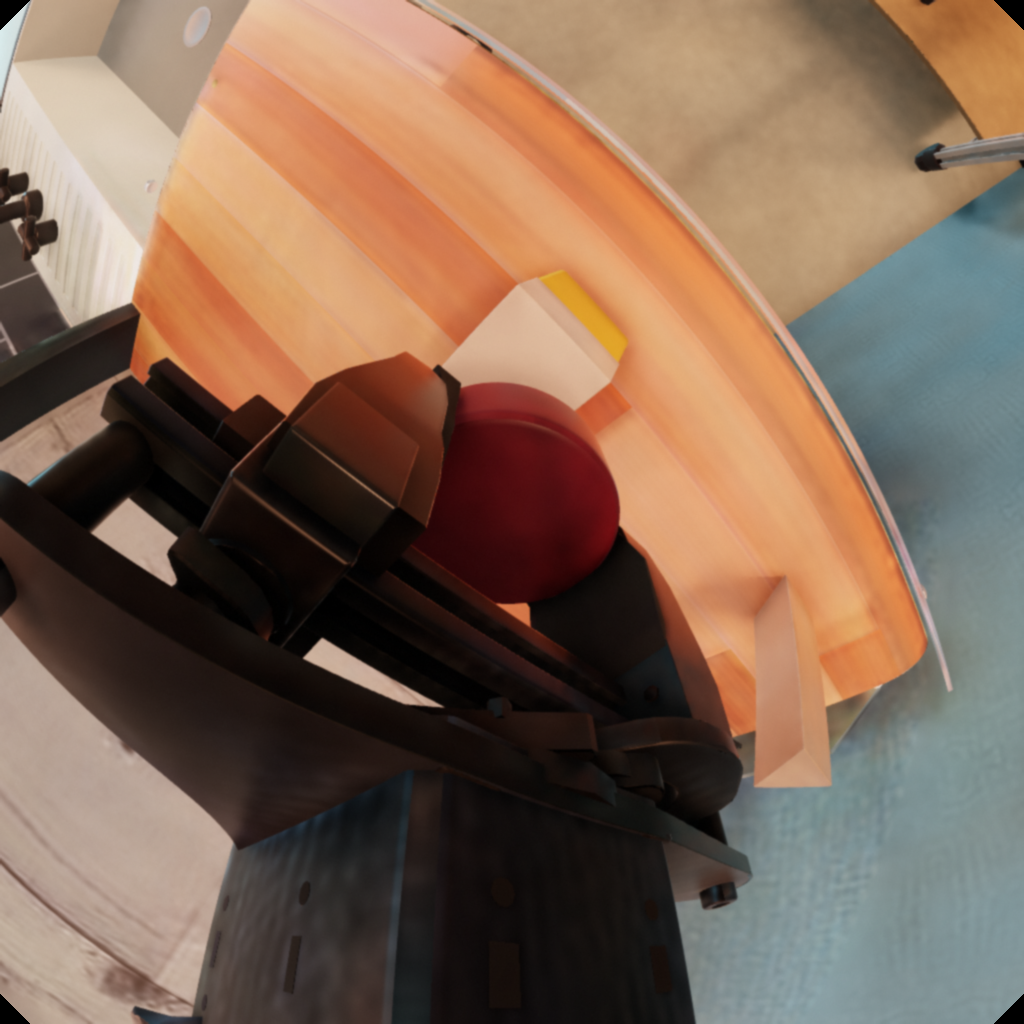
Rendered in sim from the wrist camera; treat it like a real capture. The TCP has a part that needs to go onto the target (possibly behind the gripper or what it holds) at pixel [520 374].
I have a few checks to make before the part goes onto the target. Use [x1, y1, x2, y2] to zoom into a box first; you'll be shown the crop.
[290, 120, 800, 630]
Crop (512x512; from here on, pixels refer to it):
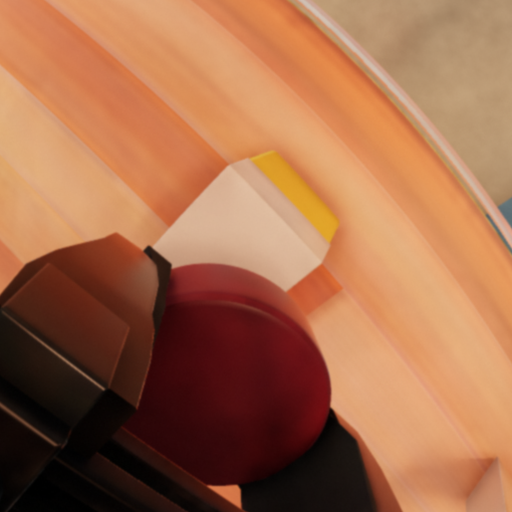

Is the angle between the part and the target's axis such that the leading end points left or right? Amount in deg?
17° left

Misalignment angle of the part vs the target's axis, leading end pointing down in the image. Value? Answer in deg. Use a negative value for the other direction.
-1

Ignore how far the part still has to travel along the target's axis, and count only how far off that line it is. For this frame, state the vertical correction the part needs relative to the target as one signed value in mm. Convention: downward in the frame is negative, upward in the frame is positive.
+14 mm

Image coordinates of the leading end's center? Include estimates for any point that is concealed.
(211, 358)

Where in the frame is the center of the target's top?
(231, 255)

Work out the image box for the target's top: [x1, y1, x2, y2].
[148, 163, 323, 336]

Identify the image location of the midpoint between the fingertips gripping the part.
(206, 373)

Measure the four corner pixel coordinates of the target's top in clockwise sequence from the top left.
(228, 163), (323, 263), (232, 336), (148, 250)

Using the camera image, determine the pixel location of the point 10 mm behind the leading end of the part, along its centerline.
(207, 388)

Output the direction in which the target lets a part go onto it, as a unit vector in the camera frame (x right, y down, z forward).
[0.33, -0.54, 0.78]

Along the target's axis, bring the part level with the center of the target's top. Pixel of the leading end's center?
(245, 312)

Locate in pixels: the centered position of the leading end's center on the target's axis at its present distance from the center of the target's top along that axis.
(191, 291)

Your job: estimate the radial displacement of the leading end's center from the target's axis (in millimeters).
14
